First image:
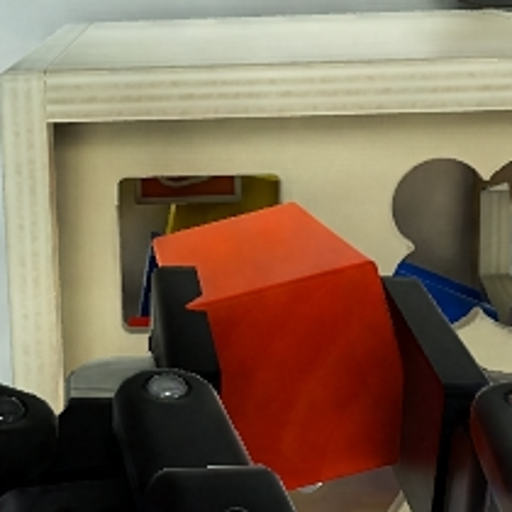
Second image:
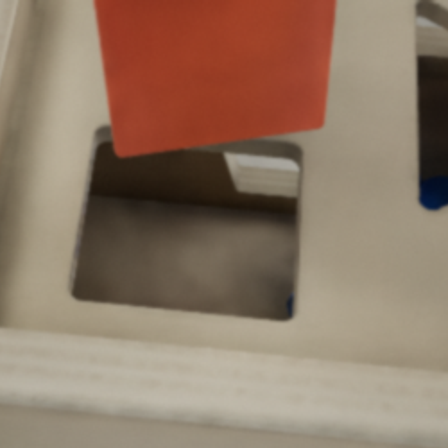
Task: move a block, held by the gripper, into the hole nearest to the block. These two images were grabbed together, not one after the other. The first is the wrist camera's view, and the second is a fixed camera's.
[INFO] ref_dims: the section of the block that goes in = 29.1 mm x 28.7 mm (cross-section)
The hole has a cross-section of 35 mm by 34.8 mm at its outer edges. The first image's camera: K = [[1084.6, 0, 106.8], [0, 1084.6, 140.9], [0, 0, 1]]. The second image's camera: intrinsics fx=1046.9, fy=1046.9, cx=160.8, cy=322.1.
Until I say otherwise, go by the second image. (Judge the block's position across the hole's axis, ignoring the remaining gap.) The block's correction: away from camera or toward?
Toward the camera.
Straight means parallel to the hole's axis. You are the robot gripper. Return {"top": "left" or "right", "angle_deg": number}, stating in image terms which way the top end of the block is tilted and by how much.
{"top": "left", "angle_deg": 5.4}
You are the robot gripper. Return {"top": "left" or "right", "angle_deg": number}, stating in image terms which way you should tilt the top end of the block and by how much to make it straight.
{"top": "right", "angle_deg": 5.4}
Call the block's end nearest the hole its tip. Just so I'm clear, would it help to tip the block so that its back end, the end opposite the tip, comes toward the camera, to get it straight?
Yes
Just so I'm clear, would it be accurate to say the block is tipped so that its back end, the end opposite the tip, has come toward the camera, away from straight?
No
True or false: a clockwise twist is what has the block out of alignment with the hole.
False
